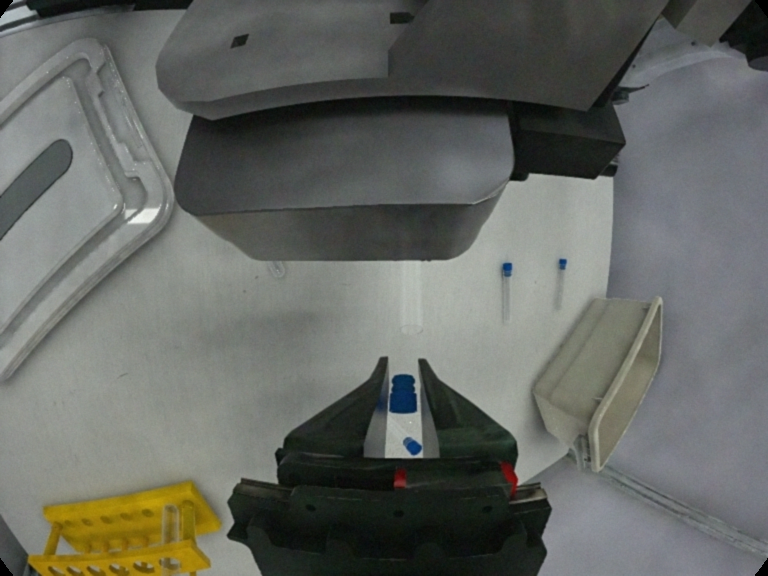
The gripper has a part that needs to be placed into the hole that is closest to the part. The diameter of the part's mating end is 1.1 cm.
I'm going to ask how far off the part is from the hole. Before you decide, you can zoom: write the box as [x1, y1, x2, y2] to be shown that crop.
[330, 310, 470, 450]
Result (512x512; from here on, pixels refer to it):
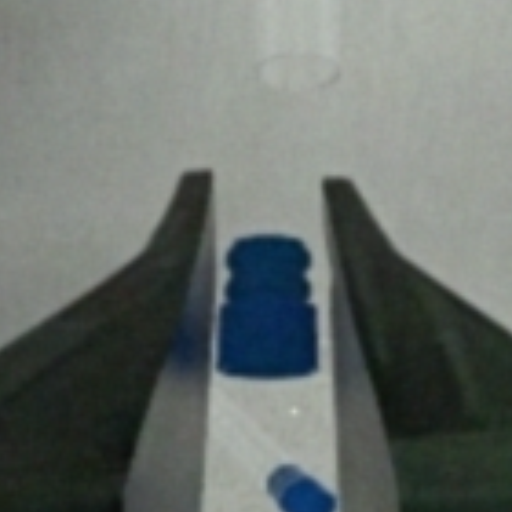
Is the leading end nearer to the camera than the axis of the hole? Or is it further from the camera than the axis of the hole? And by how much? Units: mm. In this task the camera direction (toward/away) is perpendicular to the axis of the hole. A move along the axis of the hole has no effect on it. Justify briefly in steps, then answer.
Leading end at (268, 244), hole at (298, 73)
Gap along the axis ≈ 26.4 mm
Pushed straight in, it lands at (270, 59)
Its miss has a component of 14.0 px nearer to the camera
Scale that way ≈ 3.07 px/mm
Offset = 14.0 / 3.07 = 4.6 mm
Answer: 4.6 mm nearer
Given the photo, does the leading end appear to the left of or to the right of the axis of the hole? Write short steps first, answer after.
Leading end at (268, 244), hole at (298, 73)
Gap along the axis ≈ 26.4 mm
Pushed straight in, it lands at (270, 59)
Its miss has a component of 27.5 px to the left
Scale that way ≈ 7.19 px/mm
Offset = 27.5 / 7.19 = 3.8 mm
Answer: Left
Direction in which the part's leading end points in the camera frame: [0.03, -0.86, 0.51]
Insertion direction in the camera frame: [0.04, -0.84, 0.53]
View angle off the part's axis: 75°
